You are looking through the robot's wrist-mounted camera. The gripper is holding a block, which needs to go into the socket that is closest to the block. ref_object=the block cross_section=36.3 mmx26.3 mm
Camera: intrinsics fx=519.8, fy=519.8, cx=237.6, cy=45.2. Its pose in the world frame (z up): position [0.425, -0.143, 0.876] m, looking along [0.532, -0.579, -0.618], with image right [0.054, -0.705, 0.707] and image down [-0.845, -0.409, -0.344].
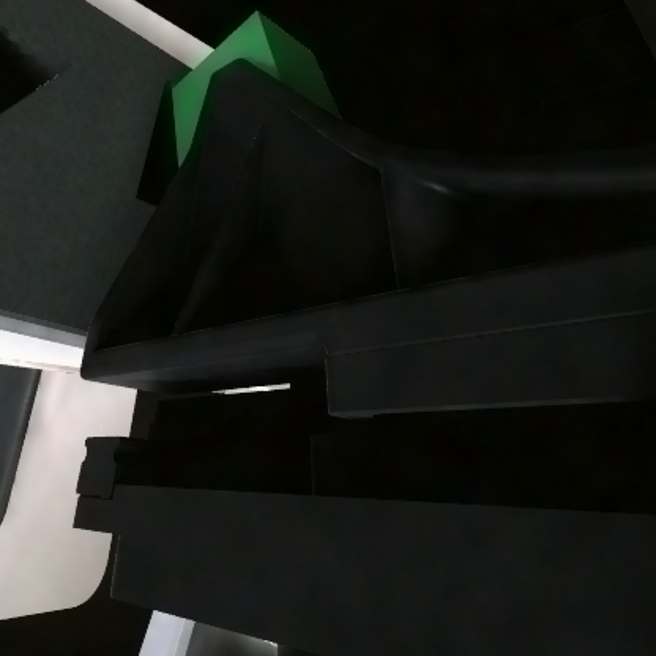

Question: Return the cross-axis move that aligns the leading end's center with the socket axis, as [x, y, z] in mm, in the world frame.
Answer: [0.2, 0.3, 0.0]
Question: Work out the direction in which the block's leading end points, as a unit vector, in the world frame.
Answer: [-0.38, 0.03, -0.92]
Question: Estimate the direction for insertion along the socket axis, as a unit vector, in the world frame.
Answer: [0.00, 0.00, -1.00]
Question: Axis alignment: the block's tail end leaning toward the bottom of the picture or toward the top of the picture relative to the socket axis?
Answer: up
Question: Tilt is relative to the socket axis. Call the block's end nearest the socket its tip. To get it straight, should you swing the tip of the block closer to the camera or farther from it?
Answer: farther
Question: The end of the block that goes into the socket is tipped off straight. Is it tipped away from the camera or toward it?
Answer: toward
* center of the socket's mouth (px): (188, 153)
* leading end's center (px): (208, 147)
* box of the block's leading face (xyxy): [171, 89, 248, 212]
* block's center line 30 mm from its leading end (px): (278, 89)
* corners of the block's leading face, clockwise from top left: (171, 89), (230, 122), (248, 212), (179, 180)
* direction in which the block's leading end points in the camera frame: [-0.69, 0.63, 0.35]
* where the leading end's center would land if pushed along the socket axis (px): (189, 154)
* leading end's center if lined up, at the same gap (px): (207, 147)
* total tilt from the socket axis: 23°
